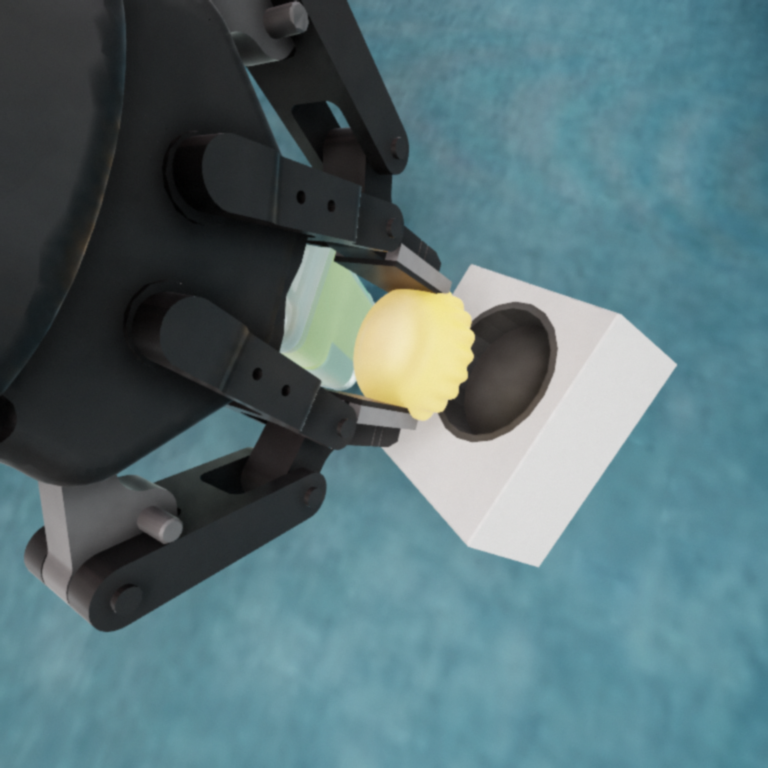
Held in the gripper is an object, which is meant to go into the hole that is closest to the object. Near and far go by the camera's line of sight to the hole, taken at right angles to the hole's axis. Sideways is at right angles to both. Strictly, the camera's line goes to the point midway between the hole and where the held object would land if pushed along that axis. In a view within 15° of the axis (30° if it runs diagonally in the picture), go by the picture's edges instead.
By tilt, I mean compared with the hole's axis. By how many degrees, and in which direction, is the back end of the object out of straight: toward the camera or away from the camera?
8°, toward the camera
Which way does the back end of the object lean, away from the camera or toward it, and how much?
Toward the camera, 8 degrees.
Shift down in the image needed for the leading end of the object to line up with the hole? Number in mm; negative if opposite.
-7.2
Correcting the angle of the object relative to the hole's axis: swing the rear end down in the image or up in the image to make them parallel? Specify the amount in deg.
up, 8°
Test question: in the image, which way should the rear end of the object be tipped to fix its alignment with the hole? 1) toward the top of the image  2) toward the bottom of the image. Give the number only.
1
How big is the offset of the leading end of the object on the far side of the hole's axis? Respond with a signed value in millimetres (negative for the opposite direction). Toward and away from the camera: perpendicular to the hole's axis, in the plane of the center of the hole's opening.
8.7
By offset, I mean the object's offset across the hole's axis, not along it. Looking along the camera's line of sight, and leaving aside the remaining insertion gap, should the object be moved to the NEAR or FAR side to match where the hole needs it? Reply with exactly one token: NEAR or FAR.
NEAR
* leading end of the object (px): (426, 356)
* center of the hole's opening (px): (490, 370)
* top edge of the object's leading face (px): (454, 296)
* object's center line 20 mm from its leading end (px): (383, 342)
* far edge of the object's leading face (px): (390, 336)
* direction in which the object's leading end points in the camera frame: [0.74, 0.20, 0.64]
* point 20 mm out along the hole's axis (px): (451, 346)
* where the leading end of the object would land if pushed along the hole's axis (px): (465, 379)
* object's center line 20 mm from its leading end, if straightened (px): (382, 332)
